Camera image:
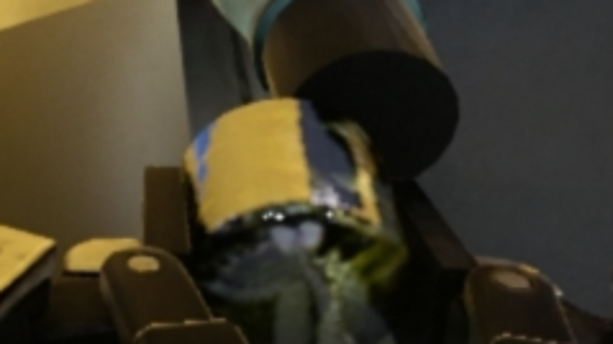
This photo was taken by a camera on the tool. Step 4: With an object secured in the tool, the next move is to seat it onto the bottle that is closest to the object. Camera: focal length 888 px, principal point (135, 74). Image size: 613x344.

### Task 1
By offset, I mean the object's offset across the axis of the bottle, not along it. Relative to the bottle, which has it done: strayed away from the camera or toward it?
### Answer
away
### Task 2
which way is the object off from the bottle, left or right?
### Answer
left
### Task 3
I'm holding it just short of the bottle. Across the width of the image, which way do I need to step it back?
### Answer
To the right.
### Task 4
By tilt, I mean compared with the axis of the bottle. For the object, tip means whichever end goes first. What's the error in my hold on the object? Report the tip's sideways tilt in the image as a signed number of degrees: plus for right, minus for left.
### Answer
4°
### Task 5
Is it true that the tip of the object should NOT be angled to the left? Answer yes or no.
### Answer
no
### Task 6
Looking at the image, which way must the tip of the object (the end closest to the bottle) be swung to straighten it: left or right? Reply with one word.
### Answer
left
